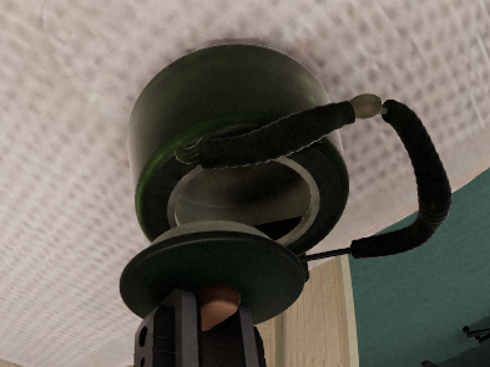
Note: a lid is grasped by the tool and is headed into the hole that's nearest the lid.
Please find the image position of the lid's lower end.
x=210, y=262

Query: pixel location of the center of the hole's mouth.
x=244, y=213

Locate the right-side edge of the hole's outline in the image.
x=313, y=207

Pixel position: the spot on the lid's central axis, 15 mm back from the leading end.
x=213, y=300

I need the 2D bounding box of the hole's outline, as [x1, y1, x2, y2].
[175, 159, 312, 255]

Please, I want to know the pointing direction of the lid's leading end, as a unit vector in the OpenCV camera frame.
[-0.06, -0.83, 0.56]

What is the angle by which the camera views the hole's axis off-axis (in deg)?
47.1

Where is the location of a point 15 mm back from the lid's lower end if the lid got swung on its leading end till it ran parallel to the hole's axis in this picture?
x=213, y=299

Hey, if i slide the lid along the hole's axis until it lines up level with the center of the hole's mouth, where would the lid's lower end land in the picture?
x=207, y=216

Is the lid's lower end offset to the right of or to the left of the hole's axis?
Left

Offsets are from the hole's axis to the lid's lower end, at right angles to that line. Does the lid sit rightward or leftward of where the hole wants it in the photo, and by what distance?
Leftward, 14.3 mm

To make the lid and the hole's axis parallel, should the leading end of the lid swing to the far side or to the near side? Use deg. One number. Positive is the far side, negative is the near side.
1.5

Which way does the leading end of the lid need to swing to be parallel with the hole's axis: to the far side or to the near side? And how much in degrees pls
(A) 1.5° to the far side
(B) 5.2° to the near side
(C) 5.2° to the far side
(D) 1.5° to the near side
A

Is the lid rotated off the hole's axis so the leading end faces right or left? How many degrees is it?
0.3° right

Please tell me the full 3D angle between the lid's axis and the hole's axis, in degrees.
1.6
